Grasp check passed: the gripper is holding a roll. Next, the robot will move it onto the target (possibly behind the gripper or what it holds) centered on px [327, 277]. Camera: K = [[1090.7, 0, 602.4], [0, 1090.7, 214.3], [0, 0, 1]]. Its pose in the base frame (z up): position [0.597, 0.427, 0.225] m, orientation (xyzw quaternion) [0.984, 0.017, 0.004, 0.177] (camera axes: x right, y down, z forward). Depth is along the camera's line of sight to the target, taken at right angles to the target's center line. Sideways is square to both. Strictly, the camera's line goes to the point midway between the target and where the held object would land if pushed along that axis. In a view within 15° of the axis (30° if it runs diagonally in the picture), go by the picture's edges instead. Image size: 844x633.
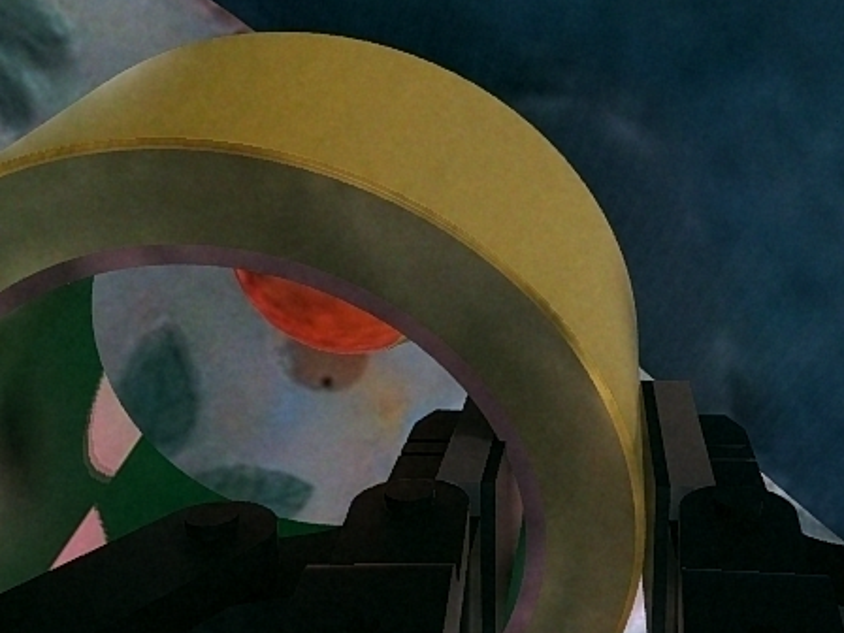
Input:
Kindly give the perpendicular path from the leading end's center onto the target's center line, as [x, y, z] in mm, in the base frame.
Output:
[-3.0, 3.7, 0.0]
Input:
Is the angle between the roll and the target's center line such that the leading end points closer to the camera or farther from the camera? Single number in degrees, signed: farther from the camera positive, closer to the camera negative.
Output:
-2.8
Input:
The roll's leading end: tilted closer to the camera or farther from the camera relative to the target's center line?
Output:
closer
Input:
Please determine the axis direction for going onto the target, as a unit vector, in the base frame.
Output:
[0.00, 0.00, -1.00]
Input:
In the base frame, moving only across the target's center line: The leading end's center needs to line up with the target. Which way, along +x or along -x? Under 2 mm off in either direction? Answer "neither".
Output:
-x
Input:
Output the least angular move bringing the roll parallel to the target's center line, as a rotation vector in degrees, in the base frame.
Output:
[-3, 1, 0]
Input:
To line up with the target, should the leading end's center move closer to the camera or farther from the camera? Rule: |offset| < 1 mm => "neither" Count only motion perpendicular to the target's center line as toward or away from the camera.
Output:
closer
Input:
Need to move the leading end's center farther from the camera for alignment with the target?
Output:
no
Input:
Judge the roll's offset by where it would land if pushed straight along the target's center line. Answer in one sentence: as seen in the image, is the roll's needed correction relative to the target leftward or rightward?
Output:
Its needed correction is leftward.
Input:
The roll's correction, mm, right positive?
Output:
-4.4 mm
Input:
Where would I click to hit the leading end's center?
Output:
(321, 342)
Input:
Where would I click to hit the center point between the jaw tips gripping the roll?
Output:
(580, 464)
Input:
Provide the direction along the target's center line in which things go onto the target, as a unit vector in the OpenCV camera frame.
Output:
[0.00, -0.35, 0.94]
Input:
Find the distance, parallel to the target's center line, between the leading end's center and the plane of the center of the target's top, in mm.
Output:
17.5 mm
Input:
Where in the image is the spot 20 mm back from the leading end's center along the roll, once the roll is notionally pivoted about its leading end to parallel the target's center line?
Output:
(288, 404)
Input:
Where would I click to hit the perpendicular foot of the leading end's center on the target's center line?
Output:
(301, 321)
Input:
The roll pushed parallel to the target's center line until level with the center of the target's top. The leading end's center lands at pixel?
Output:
(344, 297)
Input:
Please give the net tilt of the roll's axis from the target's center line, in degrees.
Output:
2.9
